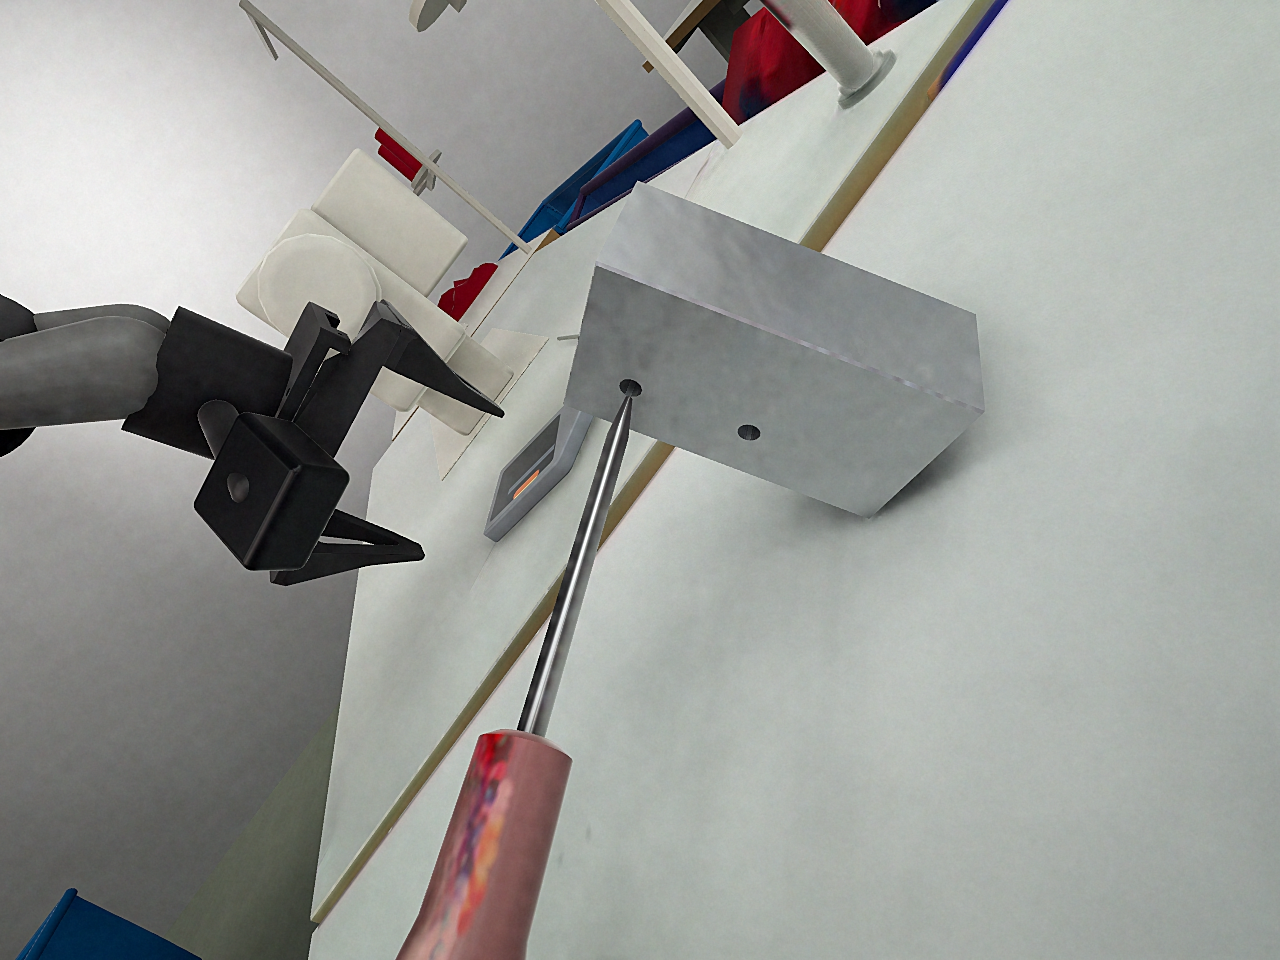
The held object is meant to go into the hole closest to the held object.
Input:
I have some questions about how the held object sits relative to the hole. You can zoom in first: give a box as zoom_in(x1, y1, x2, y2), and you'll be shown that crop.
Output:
zoom_in(560, 340, 720, 500)
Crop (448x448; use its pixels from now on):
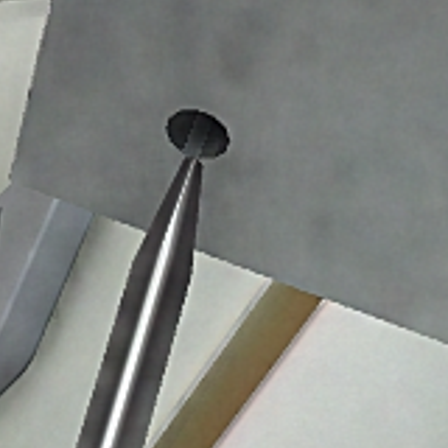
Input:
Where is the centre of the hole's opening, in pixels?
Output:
(197, 134)
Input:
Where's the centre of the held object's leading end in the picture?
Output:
(192, 165)
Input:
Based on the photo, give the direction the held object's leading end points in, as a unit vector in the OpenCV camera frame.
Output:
[0.20, -0.79, 0.57]
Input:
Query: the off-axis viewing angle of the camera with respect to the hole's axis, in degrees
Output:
46 degrees
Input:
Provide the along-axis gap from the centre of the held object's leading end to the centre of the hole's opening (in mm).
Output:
3.1 mm
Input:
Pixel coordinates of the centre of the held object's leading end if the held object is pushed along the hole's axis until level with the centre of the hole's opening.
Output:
(202, 139)
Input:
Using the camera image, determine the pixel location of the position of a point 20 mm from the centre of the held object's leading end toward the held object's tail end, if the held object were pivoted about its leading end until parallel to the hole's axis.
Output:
(121, 352)
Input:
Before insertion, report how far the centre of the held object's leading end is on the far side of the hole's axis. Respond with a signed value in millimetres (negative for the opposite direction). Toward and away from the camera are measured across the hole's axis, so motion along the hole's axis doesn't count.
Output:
0.4
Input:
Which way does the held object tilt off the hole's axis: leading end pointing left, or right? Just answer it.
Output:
left
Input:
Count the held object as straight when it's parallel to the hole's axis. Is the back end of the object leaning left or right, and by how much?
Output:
Right, 3°
